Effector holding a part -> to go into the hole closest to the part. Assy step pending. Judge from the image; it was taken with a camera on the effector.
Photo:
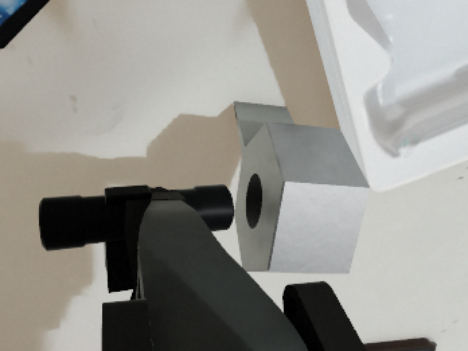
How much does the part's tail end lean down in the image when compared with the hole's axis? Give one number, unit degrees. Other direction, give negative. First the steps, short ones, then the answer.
Leading end at [226, 206]
50 mm back along its center line: [87, 220]
If it were straight, that would be at [89, 198]
The difference has a component of 21.3 px down in the image
At about 2.9 px/mm, that's 21.3 / 2.9 = 7.3 mm
Its tail end leans asin(7.3 / 50) = 8° that way, so its leading end points up in the image
=> 8
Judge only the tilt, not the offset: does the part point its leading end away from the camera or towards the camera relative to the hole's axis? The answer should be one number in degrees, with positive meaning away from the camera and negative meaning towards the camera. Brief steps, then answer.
If it were straight, the part would be seen about 77° from end-on
It's seen about 69° from end-on
Its tail end leans 77 - 69 = 8° towards the camera, so its leading end points away from the camera
=> 8
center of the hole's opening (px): [253, 200]
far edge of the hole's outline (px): [245, 200]
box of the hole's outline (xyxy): [245, 173, 262, 228]
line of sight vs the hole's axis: 73°
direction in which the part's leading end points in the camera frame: [0.95, -0.08, 0.30]
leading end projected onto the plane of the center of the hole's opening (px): [253, 208]
